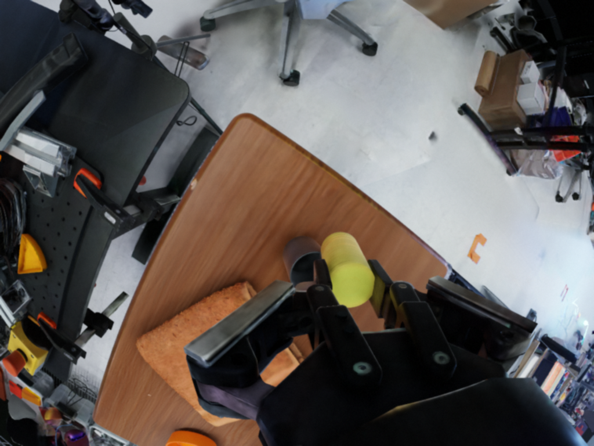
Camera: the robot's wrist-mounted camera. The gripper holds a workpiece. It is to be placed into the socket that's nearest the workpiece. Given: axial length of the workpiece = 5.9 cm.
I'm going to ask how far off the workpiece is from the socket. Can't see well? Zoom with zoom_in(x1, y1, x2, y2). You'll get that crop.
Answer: zoom_in(230, 160, 430, 360)
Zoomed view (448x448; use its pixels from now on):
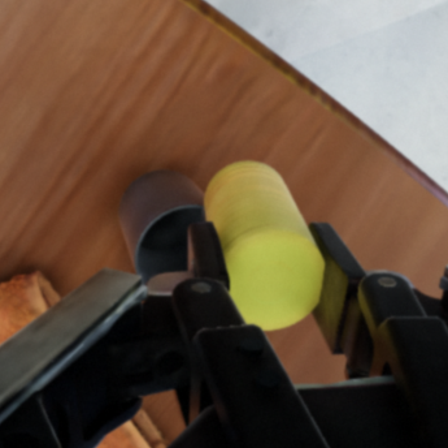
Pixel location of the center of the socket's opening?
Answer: [188, 257]
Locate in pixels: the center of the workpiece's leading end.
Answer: [246, 200]
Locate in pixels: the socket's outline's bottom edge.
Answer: [187, 304]
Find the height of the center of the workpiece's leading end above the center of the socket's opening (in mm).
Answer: 26.1
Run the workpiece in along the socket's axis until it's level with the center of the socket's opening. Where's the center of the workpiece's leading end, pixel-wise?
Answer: [225, 182]
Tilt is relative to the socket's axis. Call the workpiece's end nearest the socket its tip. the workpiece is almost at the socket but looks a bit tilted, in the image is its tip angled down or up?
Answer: its tip is angled up.
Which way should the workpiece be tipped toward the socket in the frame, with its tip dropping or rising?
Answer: dropping
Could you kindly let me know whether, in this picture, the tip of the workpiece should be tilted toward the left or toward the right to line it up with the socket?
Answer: The tip should be tilted toward the left.
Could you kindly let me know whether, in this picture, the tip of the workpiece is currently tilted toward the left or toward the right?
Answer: The tip is tilted toward the right.
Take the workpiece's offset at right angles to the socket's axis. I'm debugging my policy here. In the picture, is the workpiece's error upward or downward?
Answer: Upward
